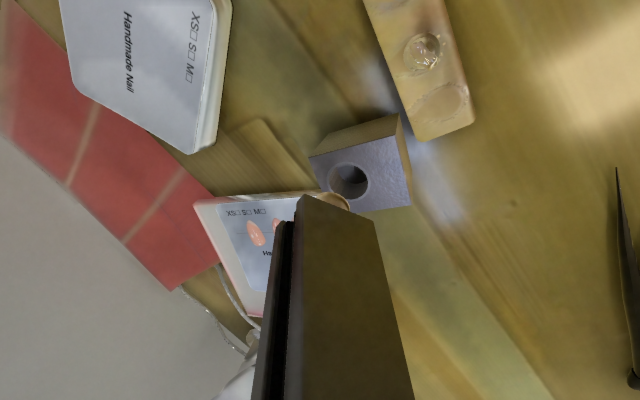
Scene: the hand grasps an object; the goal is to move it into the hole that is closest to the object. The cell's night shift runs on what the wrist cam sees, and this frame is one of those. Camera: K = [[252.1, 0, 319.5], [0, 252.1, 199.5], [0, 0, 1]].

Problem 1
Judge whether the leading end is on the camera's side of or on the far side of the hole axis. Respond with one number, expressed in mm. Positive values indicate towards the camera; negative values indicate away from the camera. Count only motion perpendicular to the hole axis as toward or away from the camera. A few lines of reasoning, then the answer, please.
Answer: Leading end at (331, 207), hole at (348, 182)
Gap along the axis ≈ 21.9 mm
Pushed straight in, it lands at (345, 176)
Its miss has a component of 4.3 px towards the camera
Scale that way ≈ 2.24 px/mm
Offset = 4.3 / 2.24 = 1.9 mm
So: 1.9
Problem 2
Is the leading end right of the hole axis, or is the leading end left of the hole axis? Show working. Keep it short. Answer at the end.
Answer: Leading end at (331, 207), hole at (348, 182)
Gap along the axis ≈ 21.9 mm
Pushed straight in, it lands at (345, 176)
Its miss has a component of 4.4 px left
Scale that way ≈ 2.56 px/mm
Offset = 4.4 / 2.56 = 1.7 mm
So: Left
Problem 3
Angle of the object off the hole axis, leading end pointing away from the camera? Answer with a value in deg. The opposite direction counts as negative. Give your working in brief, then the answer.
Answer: If it were straight, the object would be seen about 36° from end-on
It's seen about 41° from end-on
Its back end leans 41 - 36 = 5° away from the camera, so its leading end points towards the camera
So: -5
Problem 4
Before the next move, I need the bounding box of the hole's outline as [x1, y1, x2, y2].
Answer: [329, 164, 367, 199]
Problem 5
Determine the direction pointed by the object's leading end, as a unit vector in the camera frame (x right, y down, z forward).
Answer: [0.28, -0.59, 0.76]
